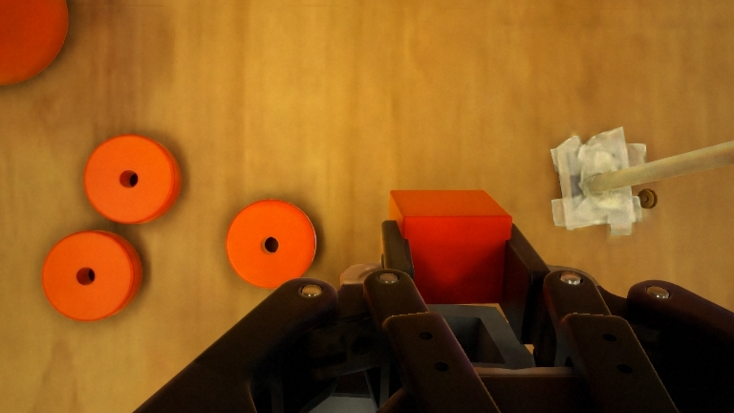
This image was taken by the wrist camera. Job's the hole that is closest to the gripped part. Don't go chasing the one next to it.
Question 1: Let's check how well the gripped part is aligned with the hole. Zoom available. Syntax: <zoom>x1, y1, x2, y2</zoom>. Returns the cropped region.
<zoom>310, 120, 570, 380</zoom>
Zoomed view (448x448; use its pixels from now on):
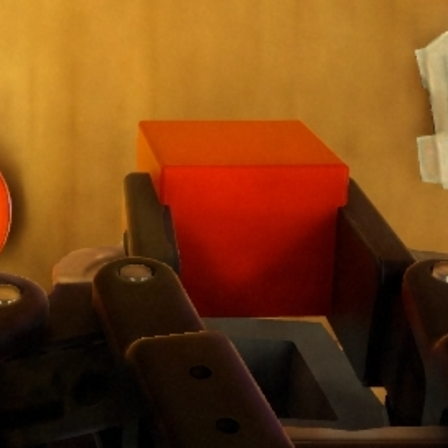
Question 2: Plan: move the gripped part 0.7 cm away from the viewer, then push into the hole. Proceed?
Not yet. That move goes the wrong way. Tilt the gripped part's tail end 3° to the right and 6° away from the viewer, pivoting on its leading end. Shift the gripped part 0.7 cm toward the viewer. Then push it straight in.
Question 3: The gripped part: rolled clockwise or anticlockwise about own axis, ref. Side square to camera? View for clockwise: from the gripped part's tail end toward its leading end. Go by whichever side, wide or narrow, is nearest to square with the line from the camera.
Anticlockwise
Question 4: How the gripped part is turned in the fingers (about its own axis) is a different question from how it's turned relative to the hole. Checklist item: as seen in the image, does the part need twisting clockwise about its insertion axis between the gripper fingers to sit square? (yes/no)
Yes
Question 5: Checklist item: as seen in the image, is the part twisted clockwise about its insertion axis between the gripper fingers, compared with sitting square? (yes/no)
No
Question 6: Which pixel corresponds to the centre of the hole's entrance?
[221, 371]
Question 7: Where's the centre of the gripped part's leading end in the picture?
[229, 280]
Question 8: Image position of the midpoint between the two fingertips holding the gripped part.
[234, 219]
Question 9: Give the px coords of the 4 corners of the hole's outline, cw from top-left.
[121, 330], [292, 340], [343, 421], [133, 409]
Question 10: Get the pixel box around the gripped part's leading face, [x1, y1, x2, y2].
[134, 247, 341, 321]
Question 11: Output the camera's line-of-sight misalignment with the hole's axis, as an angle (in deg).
67°
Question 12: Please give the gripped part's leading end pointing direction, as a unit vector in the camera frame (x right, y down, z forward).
[-0.01, 0.96, 0.27]
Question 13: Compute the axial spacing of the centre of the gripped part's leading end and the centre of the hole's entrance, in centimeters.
1.5 cm
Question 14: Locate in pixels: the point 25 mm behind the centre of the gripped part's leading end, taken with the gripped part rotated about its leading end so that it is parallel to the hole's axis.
[242, 153]
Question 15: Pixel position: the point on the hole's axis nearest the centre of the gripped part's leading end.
[229, 293]
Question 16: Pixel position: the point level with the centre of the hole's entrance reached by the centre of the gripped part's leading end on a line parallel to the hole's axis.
[221, 356]
